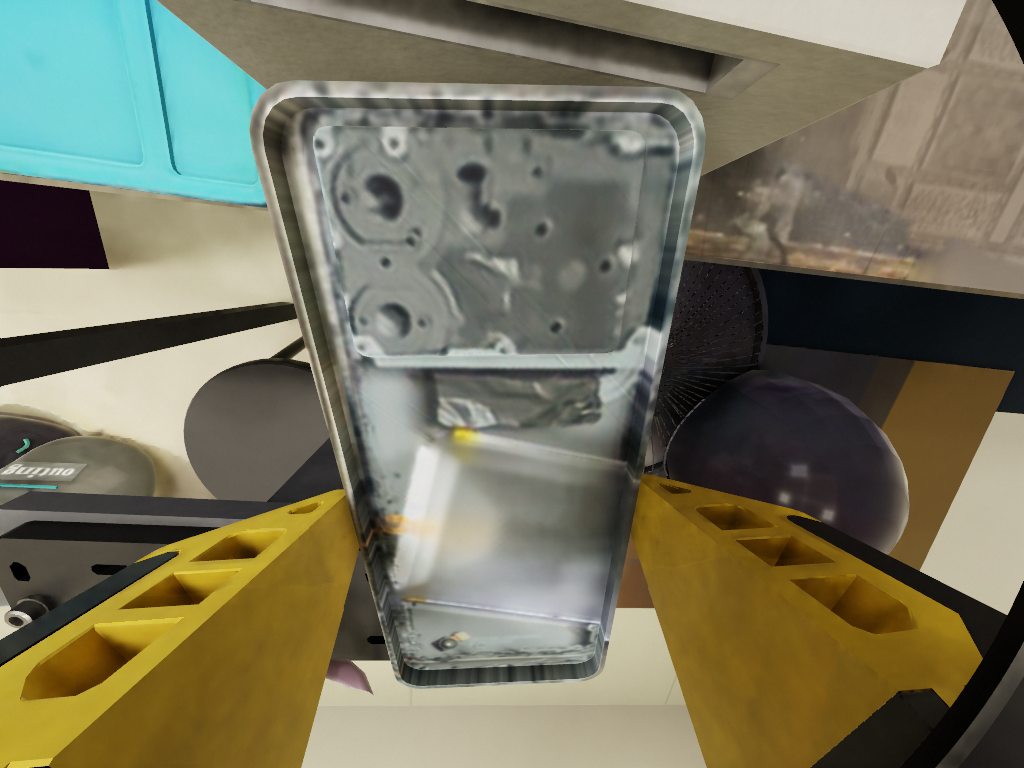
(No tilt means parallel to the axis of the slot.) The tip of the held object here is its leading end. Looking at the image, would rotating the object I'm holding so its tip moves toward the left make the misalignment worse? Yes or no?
Yes
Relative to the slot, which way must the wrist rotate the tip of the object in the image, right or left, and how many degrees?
Right, 8 degrees
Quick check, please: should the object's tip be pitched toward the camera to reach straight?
No
